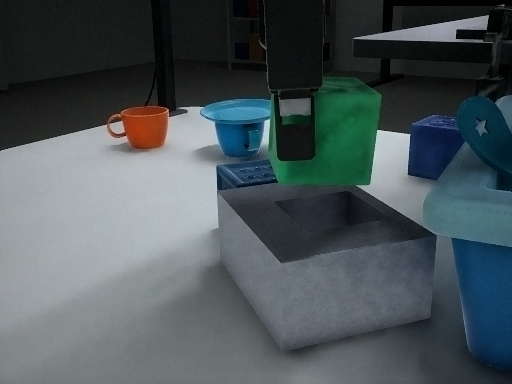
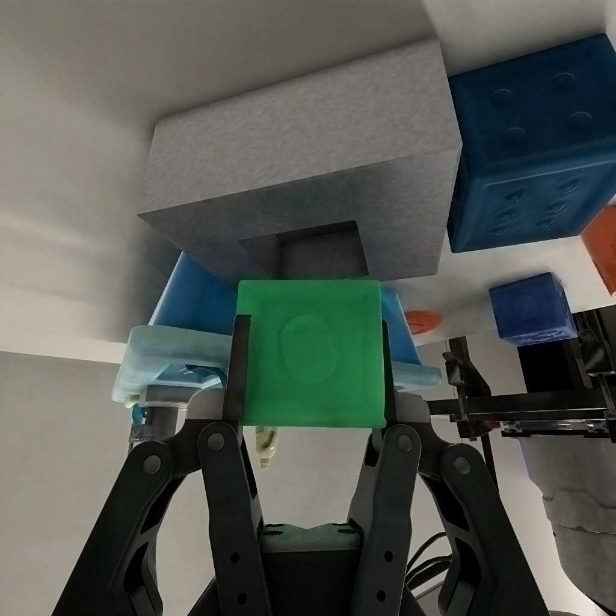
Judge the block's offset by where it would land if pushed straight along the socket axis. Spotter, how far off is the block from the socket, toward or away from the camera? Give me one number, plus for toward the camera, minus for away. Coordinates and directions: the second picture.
+9 mm

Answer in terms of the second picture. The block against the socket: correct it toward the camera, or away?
away

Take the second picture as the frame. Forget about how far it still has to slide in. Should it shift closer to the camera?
No

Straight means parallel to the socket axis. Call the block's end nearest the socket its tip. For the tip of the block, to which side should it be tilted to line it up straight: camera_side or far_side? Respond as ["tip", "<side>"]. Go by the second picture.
["tip", "far_side"]
